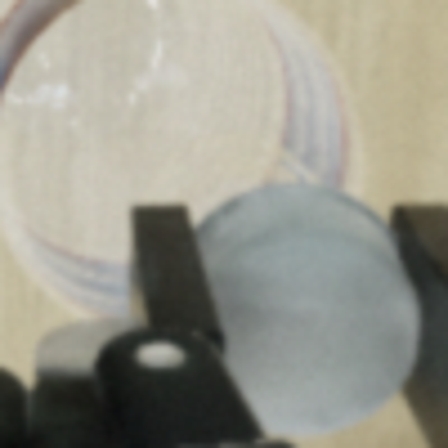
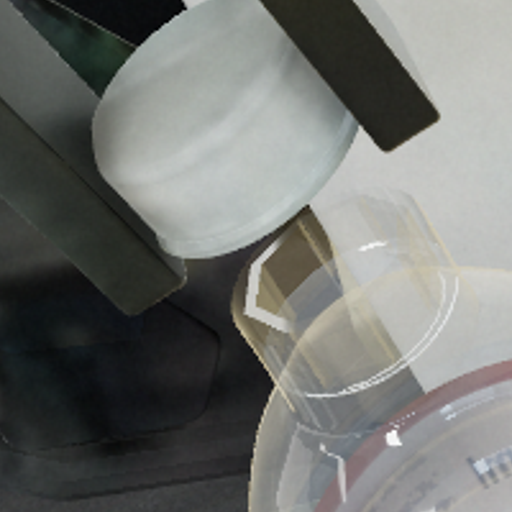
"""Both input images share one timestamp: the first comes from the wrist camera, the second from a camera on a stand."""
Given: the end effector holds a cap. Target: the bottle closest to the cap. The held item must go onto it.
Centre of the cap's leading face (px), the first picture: (288, 291)
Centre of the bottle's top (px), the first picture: (253, 246)
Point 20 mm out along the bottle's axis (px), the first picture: (298, 297)
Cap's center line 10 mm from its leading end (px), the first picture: (303, 329)
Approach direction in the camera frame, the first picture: [-0.11, -0.19, 0.98]
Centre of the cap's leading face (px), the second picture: (252, 149)
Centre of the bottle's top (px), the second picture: (326, 260)
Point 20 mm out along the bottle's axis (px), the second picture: (243, 128)
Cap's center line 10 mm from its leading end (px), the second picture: (198, 89)
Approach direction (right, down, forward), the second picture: [0.46, 0.78, 0.42]
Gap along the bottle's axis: 17.3 mm
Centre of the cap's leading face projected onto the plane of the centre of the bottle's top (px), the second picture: (323, 262)
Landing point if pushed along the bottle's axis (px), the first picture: (250, 247)

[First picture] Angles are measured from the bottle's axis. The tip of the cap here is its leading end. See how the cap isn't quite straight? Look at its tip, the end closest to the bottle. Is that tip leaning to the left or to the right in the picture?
Right

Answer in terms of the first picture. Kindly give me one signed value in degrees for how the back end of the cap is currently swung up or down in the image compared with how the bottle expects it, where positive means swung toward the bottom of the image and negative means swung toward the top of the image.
+6.8°

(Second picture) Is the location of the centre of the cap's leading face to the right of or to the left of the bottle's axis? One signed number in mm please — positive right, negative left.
-0.4

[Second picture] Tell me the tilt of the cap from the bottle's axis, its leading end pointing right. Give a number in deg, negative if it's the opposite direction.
8.2

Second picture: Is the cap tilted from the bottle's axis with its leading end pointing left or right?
Right
